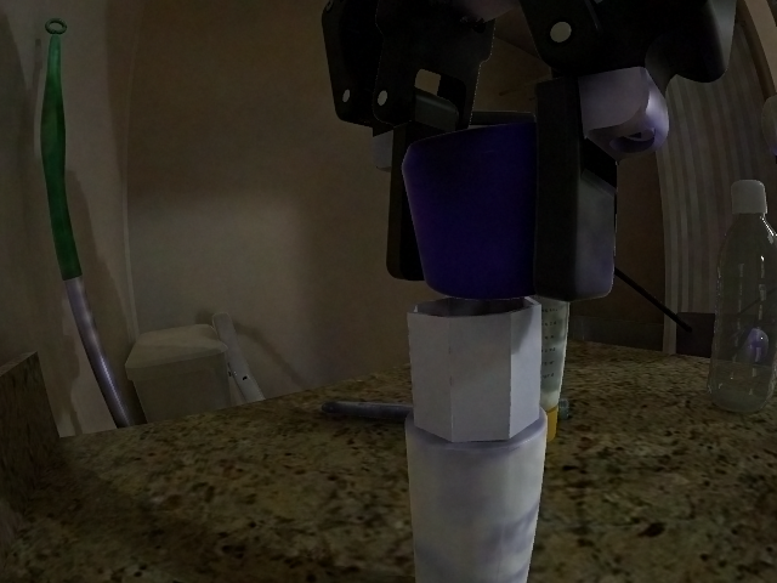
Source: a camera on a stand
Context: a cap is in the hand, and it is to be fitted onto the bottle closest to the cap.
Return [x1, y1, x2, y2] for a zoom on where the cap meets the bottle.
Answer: [320, 0, 710, 390]
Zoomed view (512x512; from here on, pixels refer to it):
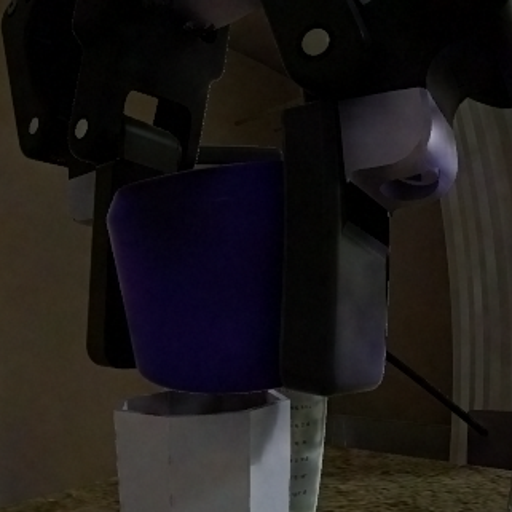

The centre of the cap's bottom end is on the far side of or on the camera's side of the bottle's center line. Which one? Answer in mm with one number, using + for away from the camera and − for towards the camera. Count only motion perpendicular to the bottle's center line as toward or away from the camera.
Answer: -0.7
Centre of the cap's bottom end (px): (243, 358)
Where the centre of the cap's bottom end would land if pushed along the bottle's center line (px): (244, 398)
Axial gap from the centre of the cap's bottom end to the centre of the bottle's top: 6.7 mm
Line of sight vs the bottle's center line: 81 deg
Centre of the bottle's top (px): (199, 399)
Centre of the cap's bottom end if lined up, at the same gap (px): (197, 360)

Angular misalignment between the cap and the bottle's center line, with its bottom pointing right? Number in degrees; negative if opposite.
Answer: +4

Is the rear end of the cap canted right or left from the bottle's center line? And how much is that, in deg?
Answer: 4 deg left
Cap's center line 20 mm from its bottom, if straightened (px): (234, 241)

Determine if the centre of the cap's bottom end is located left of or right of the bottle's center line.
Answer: Right

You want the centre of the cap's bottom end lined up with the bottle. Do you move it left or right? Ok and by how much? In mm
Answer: 7.8 mm left
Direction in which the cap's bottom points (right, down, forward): [0.20, 0.93, 0.31]

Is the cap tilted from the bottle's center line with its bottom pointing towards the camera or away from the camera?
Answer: Away
